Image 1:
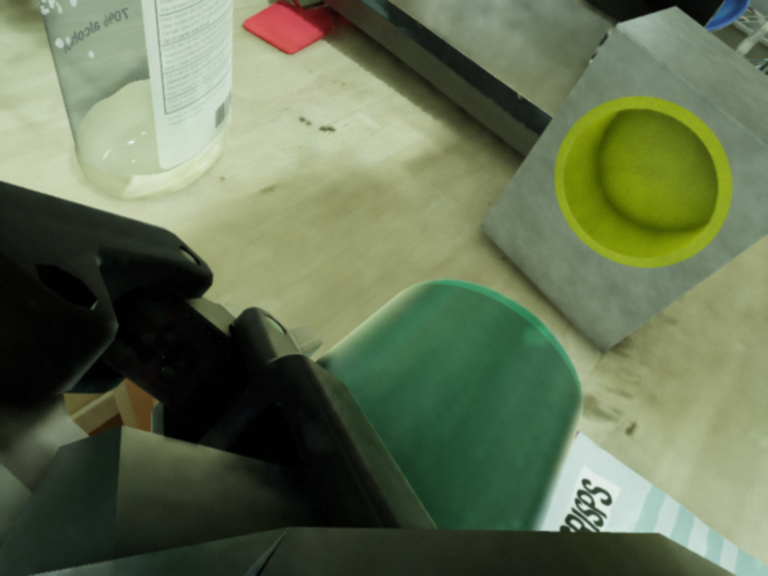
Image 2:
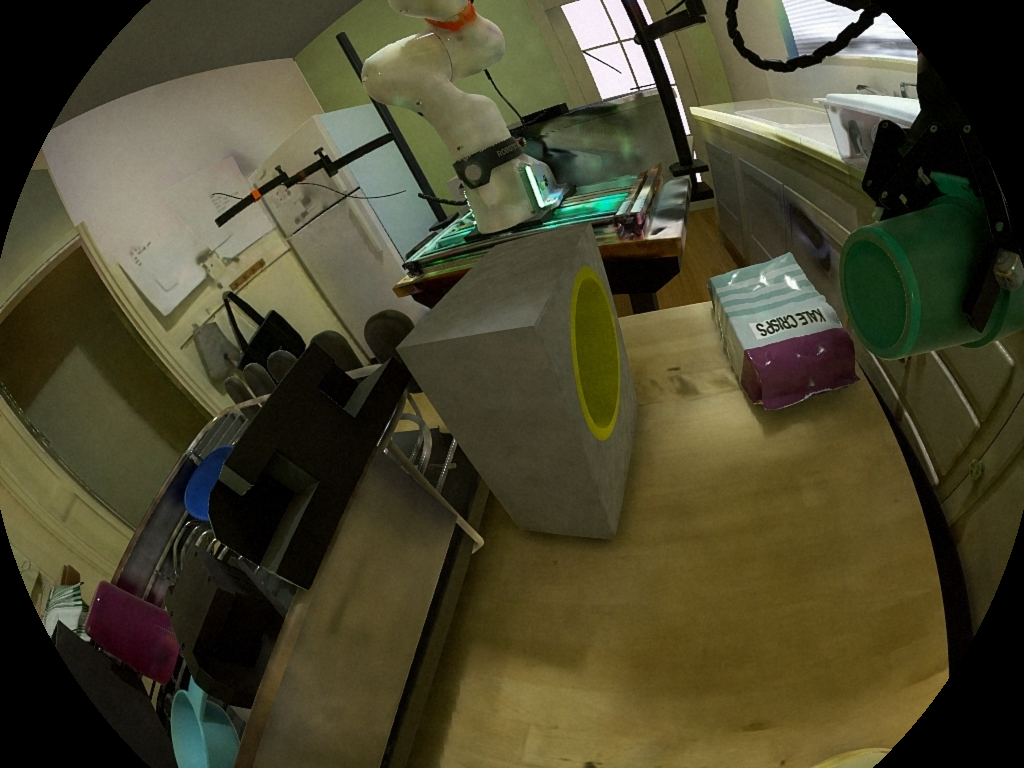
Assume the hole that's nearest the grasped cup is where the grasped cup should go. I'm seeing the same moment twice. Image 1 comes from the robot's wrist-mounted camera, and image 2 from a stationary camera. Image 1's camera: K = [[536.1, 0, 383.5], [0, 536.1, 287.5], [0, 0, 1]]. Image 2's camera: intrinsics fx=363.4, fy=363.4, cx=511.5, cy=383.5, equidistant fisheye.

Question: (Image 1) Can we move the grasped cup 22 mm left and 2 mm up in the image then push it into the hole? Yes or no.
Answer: No. Tilt the grasped cup's tail end 12° left and 3° up in the image, pivoting on its leading end. Then make that move, and push it straight in.
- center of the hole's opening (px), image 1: [632, 187]
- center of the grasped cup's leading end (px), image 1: [477, 366]
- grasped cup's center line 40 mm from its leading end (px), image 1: [405, 465]
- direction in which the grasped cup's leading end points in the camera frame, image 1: [0.56, -0.54, 0.63]
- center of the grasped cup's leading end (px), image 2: [871, 295]
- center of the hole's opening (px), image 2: [600, 352]
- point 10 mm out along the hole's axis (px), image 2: [621, 350]
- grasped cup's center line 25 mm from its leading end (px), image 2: [903, 286]
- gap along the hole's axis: 142 mm
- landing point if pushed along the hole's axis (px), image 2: [603, 317]
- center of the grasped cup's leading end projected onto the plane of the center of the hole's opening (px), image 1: [677, 207]

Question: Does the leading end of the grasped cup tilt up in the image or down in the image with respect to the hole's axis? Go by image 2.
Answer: down

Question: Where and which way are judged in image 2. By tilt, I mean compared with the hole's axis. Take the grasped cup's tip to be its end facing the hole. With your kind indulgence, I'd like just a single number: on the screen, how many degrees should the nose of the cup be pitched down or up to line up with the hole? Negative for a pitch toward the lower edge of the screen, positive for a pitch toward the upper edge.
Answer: +9°

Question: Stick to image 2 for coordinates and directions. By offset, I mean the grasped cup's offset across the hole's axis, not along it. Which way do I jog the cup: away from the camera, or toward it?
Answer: toward

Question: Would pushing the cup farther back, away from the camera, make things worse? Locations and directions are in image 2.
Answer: Yes

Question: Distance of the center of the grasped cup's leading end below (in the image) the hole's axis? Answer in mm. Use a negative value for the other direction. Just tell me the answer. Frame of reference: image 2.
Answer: -17
